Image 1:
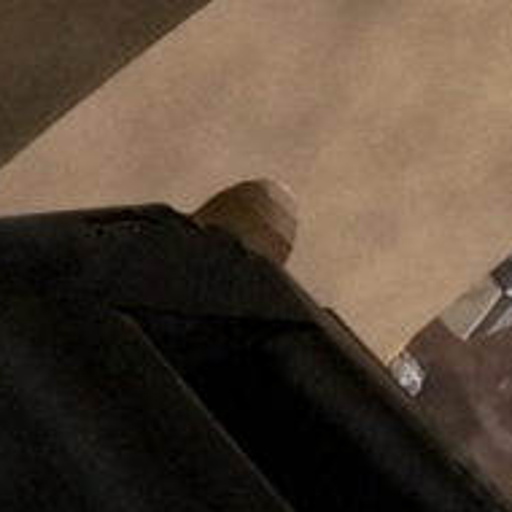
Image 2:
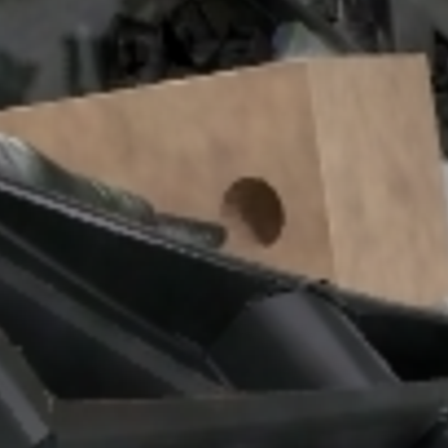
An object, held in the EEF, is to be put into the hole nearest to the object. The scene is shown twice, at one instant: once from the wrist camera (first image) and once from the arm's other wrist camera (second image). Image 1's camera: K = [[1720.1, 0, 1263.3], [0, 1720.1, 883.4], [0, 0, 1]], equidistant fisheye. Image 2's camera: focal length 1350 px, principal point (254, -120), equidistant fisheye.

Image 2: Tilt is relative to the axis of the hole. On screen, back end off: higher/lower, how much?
Higher, 10°
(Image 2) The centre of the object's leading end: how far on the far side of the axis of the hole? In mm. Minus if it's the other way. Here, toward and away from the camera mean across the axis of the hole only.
-0.1
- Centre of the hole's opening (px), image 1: (227, 257)
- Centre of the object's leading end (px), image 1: (308, 331)
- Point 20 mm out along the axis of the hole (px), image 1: (389, 412)
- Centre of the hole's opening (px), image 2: (252, 214)
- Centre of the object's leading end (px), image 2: (216, 236)
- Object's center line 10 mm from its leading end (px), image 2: (181, 231)
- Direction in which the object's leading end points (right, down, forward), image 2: [0.52, 0.29, 0.80]
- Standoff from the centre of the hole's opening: 12.0 mm
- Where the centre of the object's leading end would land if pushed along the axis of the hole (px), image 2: (255, 228)
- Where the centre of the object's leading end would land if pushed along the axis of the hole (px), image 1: (215, 241)
